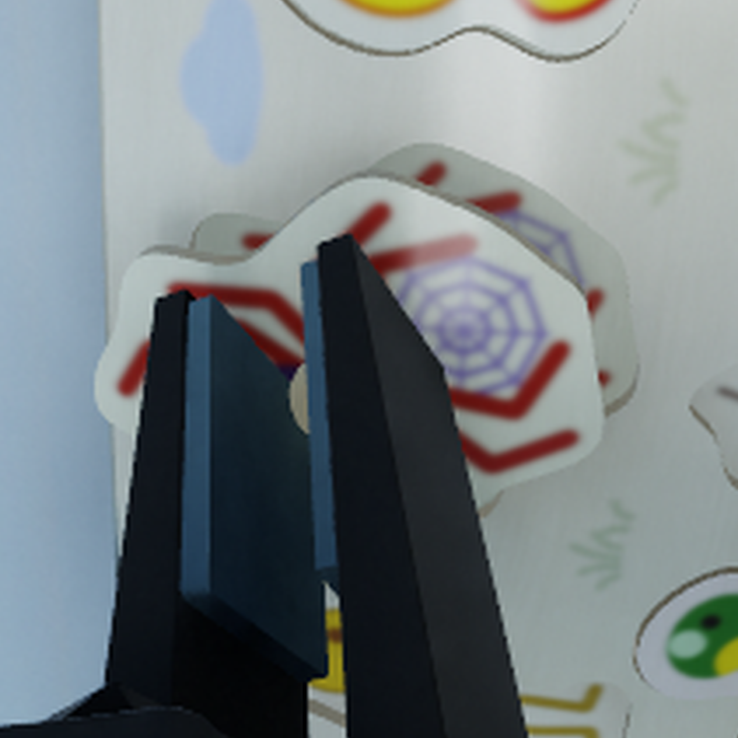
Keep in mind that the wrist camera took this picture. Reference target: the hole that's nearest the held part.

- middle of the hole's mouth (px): (394, 352)
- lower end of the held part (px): (345, 390)
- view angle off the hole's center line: 28.1°
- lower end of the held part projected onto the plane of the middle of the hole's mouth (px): (360, 348)
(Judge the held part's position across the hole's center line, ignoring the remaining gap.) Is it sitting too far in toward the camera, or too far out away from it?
Too far out away from it
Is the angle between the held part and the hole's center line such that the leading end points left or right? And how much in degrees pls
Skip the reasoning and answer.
left, 1.0°
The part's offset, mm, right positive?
-5 mm
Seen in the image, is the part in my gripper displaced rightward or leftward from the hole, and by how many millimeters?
Leftward, 5 mm
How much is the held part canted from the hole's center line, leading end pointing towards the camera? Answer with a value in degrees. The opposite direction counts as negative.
-1.1
